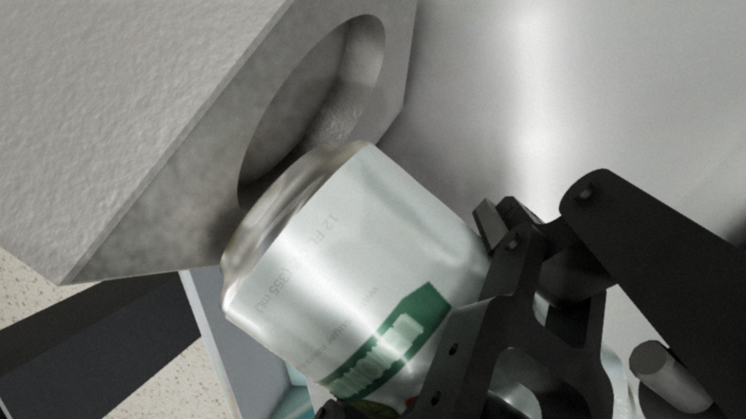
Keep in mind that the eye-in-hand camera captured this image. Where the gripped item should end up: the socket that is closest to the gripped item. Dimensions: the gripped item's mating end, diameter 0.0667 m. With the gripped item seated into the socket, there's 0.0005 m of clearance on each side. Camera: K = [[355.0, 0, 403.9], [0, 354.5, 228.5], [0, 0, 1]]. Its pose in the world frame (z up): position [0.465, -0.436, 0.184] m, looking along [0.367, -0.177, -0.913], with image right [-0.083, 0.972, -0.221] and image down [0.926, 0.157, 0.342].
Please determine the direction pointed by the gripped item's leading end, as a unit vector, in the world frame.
[-0.56, -0.83, 0.04]
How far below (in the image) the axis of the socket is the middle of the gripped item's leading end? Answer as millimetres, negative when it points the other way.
27.1
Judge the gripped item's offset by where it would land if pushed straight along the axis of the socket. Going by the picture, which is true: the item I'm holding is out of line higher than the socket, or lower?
lower
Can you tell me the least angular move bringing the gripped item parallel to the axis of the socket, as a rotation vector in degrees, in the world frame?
[2, -1, 5]
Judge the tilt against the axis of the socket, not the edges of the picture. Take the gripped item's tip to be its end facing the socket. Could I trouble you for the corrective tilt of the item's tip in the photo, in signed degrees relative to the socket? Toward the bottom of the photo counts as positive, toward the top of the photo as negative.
+3°
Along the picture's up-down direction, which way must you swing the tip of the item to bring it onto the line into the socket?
Downward
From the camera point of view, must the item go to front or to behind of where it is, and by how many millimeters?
To front, 2.7 mm
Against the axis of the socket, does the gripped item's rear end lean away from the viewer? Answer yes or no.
Yes
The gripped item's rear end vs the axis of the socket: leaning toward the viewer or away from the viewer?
Away
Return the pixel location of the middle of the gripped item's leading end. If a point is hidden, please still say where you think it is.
[278, 206]
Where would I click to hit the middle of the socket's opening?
[320, 126]
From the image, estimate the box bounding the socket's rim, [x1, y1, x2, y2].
[237, 14, 385, 217]
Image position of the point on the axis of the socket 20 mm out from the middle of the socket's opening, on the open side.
[373, 166]
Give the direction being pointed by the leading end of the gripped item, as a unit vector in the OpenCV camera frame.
[-0.77, -0.63, -0.09]
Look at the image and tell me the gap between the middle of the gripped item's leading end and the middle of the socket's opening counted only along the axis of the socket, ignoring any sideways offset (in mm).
3.3
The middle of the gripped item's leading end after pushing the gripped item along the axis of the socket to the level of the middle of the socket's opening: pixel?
[269, 200]
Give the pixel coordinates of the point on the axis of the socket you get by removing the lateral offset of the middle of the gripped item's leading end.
[328, 133]
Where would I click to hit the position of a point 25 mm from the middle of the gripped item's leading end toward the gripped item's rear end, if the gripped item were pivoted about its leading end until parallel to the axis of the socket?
[344, 254]
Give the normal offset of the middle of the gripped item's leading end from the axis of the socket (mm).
27.2
